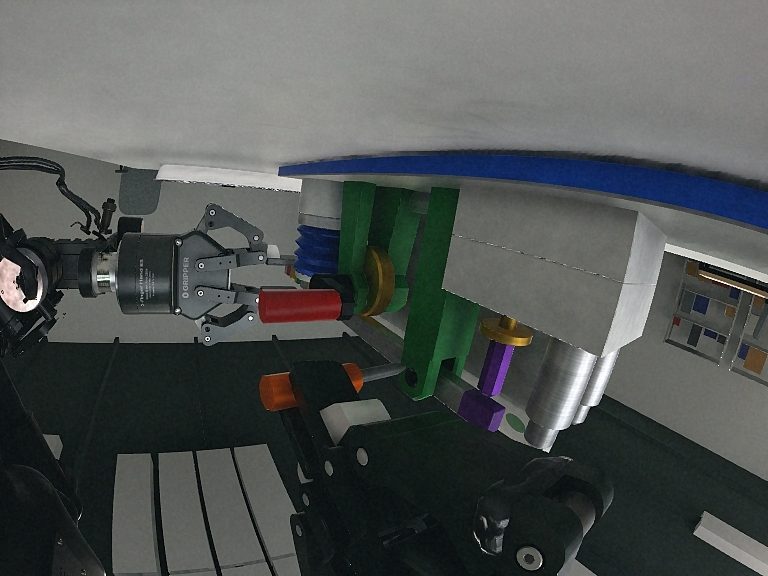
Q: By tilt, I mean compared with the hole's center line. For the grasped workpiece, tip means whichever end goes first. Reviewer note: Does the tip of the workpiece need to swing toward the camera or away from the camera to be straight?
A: The tip needs to swing 9° toward the camera.
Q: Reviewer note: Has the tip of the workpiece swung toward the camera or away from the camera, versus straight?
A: The tip has swung 9° away from the camera.
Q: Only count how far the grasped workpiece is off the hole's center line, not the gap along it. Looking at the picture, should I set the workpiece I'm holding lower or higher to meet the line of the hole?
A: lower
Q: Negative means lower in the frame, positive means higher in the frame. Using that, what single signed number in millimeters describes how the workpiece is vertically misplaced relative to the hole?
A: +6 mm
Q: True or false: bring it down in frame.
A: True
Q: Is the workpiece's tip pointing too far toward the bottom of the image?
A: No
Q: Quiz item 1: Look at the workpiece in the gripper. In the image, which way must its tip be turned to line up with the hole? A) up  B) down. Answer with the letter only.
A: B
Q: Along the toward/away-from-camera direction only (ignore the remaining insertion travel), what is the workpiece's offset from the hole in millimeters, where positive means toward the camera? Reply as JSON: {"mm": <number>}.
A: {"mm": 3}
